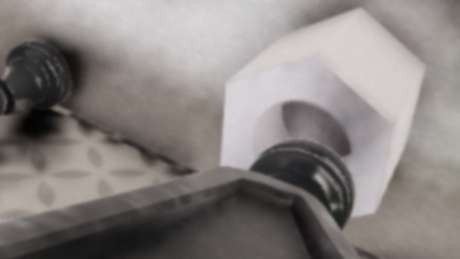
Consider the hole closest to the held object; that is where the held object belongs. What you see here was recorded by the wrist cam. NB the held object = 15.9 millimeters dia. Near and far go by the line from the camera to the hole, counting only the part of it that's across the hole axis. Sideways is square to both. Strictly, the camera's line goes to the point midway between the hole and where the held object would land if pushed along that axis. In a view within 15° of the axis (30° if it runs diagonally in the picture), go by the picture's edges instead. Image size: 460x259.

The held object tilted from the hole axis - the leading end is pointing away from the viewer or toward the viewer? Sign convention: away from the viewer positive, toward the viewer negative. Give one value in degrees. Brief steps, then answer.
If it were straight, the held object would be seen about 34° from end-on
It's seen about 34° from end-on
Its rear end leans 34 - 34 = 0°
Answer: 0
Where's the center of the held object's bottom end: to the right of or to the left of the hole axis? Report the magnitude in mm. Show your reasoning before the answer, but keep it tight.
Leading end at (303, 186), hole at (300, 149)
Gap along the axis ≈ 11.1 mm
Pushed straight in, it lands at (325, 154)
Its miss has a component of 23.4 px to the right
Scale that way ≈ 6.2 px/mm
Offset = 23.4 / 6.2 = 3.8 mm
Answer: Right, 3.8 mm
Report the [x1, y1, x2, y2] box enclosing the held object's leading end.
[253, 136, 357, 233]
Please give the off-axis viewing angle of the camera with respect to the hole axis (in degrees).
31°
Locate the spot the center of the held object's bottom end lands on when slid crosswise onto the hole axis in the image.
(276, 180)
